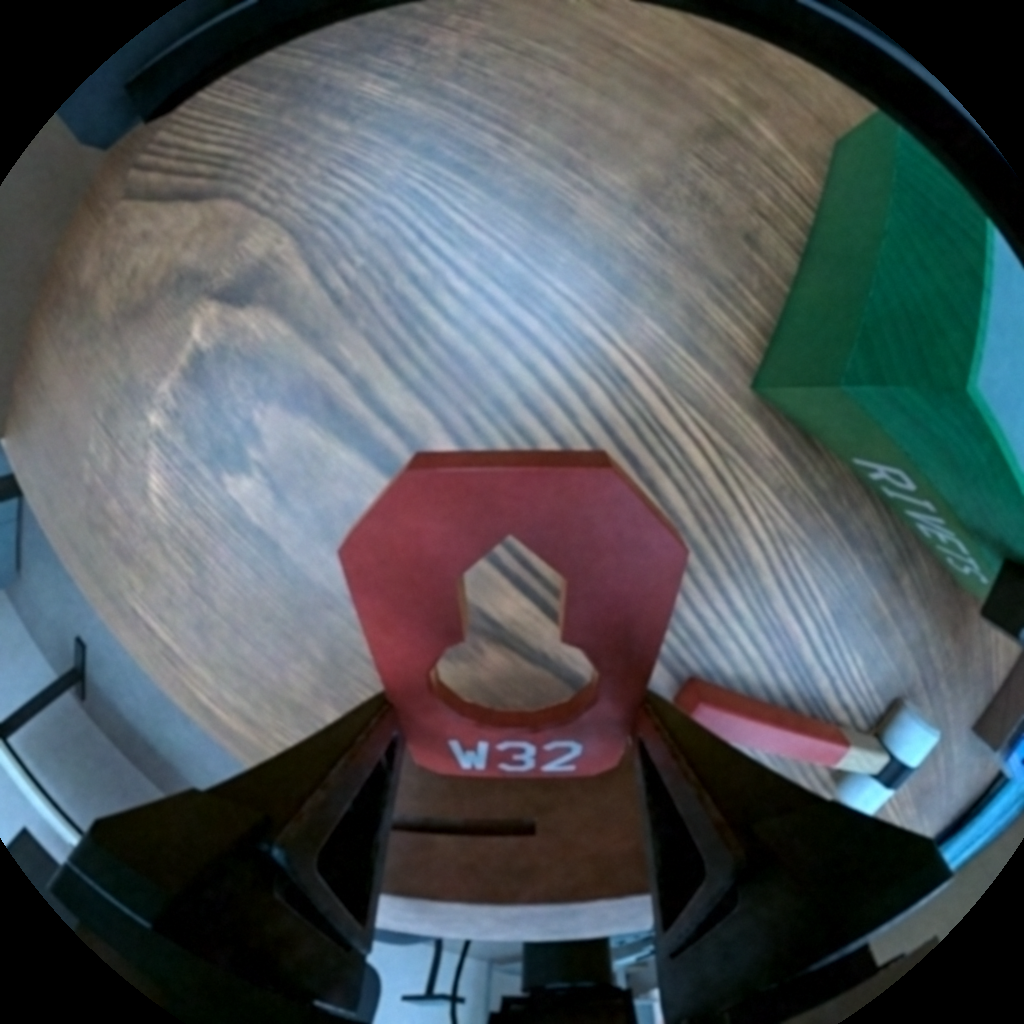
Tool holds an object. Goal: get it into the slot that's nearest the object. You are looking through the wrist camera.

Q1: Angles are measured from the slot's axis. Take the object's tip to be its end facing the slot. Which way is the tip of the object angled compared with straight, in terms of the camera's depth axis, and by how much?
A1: Away from the camera, 17°
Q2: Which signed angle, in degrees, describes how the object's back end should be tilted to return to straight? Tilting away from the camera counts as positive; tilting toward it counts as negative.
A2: +17°
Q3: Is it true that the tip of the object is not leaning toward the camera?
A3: Yes
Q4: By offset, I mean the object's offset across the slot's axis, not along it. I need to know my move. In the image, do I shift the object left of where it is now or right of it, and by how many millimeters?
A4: Left of it, 24 mm
